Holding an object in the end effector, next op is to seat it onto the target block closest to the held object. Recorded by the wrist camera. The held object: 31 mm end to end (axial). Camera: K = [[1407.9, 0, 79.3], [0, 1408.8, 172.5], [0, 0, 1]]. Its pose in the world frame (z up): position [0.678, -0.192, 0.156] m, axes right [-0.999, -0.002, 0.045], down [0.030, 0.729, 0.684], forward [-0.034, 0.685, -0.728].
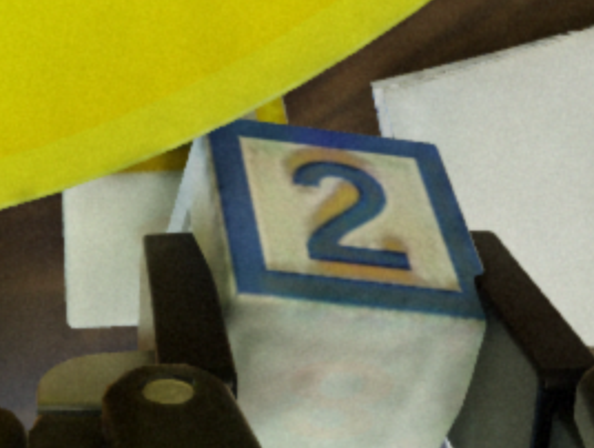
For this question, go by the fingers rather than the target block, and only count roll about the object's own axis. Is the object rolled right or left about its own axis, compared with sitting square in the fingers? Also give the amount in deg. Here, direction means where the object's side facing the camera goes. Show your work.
Across its leading end, its midline runs from [172, 204] to [400, 229]
Square in the fingers, that would run from [170, 218] to [405, 215]
So it's rolled about 9° right
So: 9 degrees right
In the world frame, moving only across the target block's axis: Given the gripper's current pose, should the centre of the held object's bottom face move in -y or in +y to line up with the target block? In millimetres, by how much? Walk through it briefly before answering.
Move right ≈ -14.7 mm, along [-0.98, -0.19, 0.00]
Move away from the camera ≈ 5.7 mm, along [-0.19, 0.98, 0.00]
y: -14.7 × -0.19 + 5.7 × 0.98 = 8.4 mm
So: 8.4 mm +y
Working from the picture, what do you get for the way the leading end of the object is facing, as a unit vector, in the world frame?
[-0.01, 0.05, -1.00]
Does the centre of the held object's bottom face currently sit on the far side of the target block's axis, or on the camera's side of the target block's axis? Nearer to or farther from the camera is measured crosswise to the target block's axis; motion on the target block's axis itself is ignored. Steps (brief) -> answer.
Leading end at [288, 217], target block at [177, 253]
Gap along the axis ≈ 2.4 mm
Pushed straight on, it lands at [285, 203]
Its miss has a component of 30.8 px towards the camera
Scale that way ≈ 5.37 px/mm
Offset = 30.8 / 5.37 = 5.7 mm
So: Camera's side
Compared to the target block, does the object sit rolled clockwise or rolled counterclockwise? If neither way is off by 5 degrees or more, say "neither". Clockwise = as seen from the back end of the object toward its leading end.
Clockwise
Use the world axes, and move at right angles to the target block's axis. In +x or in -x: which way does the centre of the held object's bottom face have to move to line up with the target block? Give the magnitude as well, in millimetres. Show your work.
Move right ≈ -14.7 mm, along [-0.98, -0.19, 0.00]
Move away from the camera ≈ 5.7 mm, along [-0.19, 0.98, 0.00]
x: -14.7 × -0.98 + 5.7 × -0.19 = 13.3 mm
So: 13.3 mm +x
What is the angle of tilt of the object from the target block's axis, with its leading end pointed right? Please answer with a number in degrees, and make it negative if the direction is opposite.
0
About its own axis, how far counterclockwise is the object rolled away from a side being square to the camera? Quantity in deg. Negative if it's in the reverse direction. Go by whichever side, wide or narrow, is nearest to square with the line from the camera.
-24
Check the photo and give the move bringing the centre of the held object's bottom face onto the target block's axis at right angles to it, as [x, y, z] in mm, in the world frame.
[13.3, 8.5, 0.0]
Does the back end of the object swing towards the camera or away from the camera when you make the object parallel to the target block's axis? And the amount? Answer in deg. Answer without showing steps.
3 degrees away
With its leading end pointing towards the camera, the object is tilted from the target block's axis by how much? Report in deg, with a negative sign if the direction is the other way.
-3
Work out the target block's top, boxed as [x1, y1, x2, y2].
[60, 164, 300, 332]
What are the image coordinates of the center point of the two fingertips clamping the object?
[308, 305]
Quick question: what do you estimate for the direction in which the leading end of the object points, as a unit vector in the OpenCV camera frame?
[-0.03, -0.65, 0.76]
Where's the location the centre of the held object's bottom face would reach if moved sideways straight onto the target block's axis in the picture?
[179, 266]
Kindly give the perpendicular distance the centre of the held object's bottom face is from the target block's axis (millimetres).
15.8
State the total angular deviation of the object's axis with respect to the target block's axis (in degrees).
3
